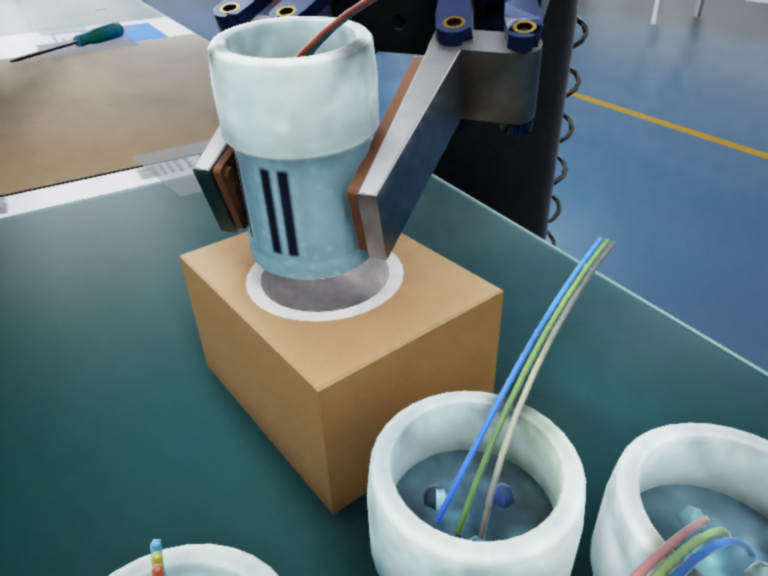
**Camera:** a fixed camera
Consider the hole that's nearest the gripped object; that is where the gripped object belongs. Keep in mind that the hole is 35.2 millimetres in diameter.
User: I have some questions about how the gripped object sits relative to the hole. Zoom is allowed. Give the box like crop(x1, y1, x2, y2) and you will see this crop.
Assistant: crop(30, 0, 480, 450)
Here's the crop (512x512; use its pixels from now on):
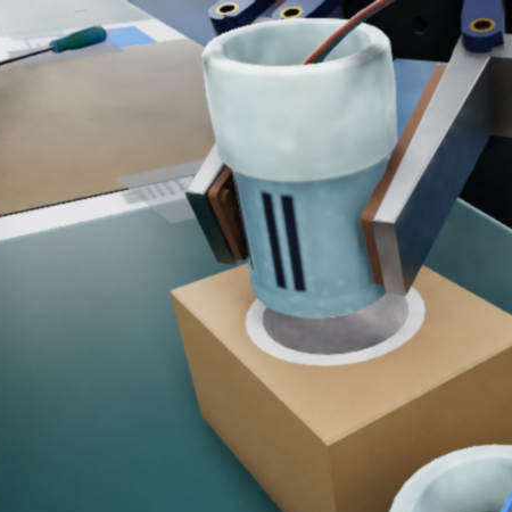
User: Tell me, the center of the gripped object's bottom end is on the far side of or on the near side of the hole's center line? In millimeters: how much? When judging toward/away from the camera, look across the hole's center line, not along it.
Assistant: 0.5 mm to the far side
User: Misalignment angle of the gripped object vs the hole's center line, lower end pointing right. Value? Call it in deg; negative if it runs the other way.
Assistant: 1
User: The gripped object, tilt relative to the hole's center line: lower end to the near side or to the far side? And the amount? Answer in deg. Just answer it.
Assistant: 4° to the far side
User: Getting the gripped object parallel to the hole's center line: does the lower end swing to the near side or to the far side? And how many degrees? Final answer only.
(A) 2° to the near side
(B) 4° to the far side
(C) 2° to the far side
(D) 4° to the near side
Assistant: D
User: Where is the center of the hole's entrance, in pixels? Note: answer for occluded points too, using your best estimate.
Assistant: (336, 311)
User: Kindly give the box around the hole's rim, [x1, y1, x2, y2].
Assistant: [262, 275, 409, 354]
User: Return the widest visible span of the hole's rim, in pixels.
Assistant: 147
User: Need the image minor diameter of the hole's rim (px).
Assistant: 78
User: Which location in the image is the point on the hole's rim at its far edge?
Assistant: (332, 275)
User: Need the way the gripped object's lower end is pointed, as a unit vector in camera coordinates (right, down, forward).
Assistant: [0.03, 0.78, 0.62]
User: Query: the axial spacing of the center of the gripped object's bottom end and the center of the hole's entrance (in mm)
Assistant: 9.8
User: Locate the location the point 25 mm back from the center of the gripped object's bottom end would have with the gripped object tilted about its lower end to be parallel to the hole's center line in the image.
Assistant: (313, 173)
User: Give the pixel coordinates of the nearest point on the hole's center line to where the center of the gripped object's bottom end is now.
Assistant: (332, 276)
